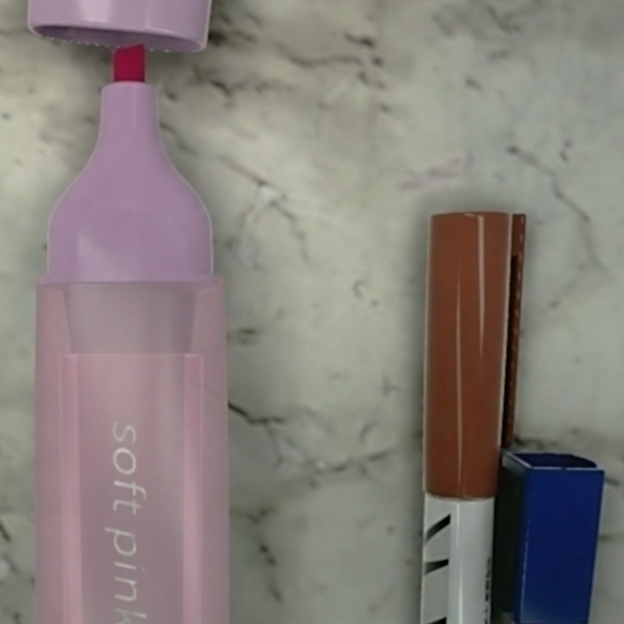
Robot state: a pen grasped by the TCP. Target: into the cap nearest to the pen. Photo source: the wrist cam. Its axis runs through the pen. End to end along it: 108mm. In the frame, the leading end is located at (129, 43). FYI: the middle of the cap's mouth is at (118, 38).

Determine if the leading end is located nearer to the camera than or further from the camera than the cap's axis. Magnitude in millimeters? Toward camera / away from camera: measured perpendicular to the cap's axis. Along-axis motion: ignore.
4.0 mm nearer
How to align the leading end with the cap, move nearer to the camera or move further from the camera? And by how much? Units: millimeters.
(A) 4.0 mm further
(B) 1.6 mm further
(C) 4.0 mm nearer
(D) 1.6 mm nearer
A
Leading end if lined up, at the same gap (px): (117, 47)
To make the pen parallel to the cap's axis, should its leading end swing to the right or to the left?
Right
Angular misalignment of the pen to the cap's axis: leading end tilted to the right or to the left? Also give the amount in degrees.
4.5° left
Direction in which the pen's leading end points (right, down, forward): [0.00, -1.00, -0.09]
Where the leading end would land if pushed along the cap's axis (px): (130, 34)
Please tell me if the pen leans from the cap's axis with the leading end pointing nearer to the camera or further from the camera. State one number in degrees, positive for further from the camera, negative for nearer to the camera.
9.7
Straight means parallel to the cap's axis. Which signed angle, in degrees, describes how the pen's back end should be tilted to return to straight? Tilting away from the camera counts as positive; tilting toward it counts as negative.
+9.7°
